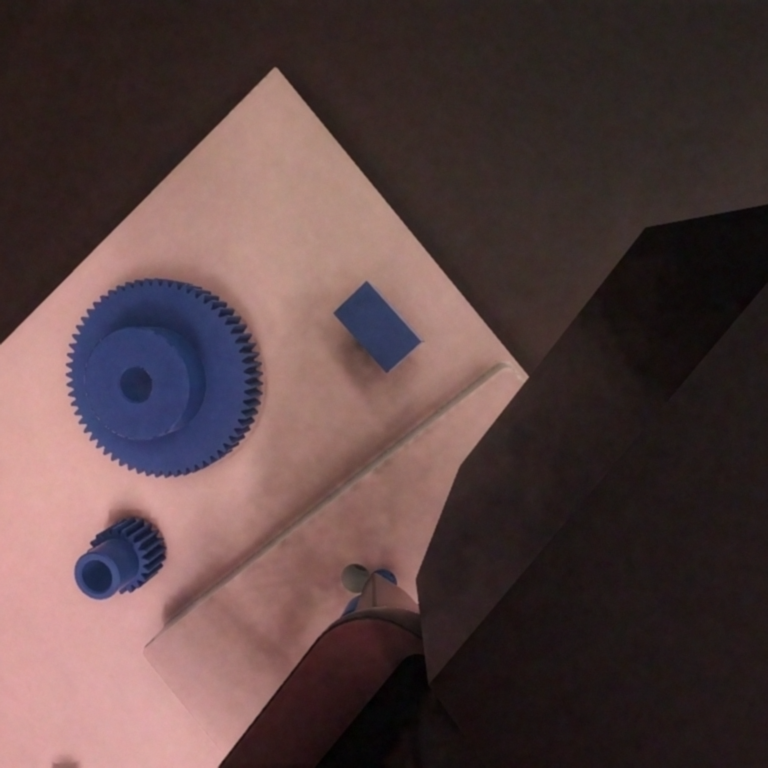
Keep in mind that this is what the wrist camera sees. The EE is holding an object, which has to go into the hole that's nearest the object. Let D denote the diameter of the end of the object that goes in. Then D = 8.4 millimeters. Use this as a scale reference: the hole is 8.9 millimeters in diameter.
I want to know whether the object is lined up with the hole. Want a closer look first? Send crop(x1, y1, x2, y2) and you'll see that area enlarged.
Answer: crop(340, 510, 470, 640)
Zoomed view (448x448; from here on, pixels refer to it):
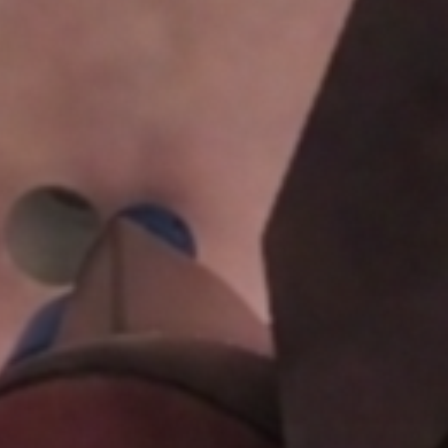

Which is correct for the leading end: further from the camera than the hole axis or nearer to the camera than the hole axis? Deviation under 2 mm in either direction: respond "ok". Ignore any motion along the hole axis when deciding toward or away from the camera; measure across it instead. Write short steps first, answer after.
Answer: Leading end at [148, 249], hole at [53, 237]
Gap along the axis ≈ 1.7 mm
Pushed straight in, it lands at [151, 239]
Its miss has a component of 32.8 px nearer to the camera
Scale that way ≈ 10.79 px/mm
Offset = 32.8 / 10.79 = 3.0 mm
Answer: Nearer

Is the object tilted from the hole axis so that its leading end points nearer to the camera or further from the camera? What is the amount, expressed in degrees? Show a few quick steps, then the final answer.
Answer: If it were straight, the object would be seen about 29° from end-on
It's seen about 27° from end-on
Its back end leans 29 - 27 = 2° nearer to the camera, so its leading end points further from the camera
Answer: Further, 2°
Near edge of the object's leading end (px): [163, 204]
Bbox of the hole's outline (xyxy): [3, 188, 104, 285]
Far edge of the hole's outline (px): [38, 283]
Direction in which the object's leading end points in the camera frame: [0.17, -0.06, 0.98]
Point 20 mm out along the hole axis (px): [1, 366]
